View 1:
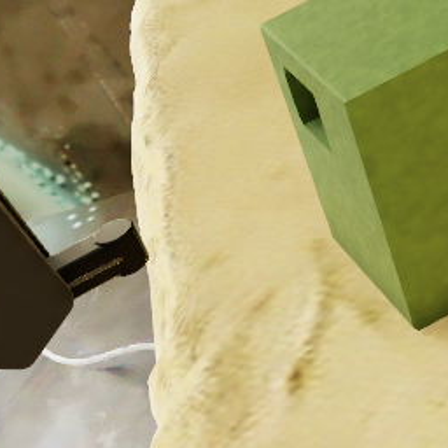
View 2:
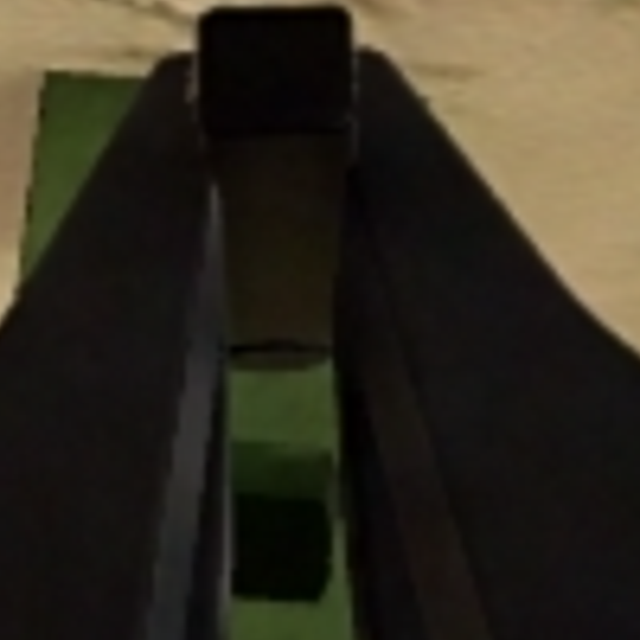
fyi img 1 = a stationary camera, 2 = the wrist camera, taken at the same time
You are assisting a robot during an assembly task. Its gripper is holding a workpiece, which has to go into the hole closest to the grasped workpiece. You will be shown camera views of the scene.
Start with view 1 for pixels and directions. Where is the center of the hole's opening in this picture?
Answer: x=306, y=109
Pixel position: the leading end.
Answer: x=140, y=235
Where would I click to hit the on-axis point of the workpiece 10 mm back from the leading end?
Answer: x=85, y=265
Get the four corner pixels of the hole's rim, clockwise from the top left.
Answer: x=281, y=63, x=313, y=93, x=333, y=154, x=301, y=123
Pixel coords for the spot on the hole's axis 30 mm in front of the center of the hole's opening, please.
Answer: x=137, y=196
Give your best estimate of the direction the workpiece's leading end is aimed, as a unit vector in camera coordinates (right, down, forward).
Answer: [0.88, -0.48, 0.07]
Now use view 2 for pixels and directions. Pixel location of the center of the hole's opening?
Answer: x=253, y=518
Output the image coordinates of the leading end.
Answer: x=283, y=320
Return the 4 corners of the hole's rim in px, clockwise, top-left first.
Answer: x=179, y=433, x=341, y=446, x=331, y=606, x=164, y=592
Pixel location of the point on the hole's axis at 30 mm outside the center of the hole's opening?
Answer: x=246, y=450
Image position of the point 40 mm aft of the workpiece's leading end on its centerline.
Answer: x=277, y=112
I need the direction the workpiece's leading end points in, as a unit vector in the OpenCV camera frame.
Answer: [0.02, 0.43, 0.90]
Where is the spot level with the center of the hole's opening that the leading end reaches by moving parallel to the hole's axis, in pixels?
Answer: x=283, y=414
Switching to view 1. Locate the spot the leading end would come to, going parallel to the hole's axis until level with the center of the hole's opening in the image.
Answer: x=316, y=144
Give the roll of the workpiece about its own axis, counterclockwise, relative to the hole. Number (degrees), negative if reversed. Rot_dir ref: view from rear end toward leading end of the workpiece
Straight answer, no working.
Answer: 6.2
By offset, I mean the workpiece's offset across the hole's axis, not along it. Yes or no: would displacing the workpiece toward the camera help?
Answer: Yes
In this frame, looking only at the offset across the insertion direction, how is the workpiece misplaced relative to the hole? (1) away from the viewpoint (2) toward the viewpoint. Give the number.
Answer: 1
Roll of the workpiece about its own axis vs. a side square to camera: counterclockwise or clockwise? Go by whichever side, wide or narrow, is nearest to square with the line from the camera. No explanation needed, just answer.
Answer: Clockwise
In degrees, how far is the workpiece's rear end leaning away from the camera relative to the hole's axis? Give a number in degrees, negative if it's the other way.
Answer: 0.1
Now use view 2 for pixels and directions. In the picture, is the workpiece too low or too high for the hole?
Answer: It's too high in the picture.
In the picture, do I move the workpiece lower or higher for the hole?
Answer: Move it lower in the picture.
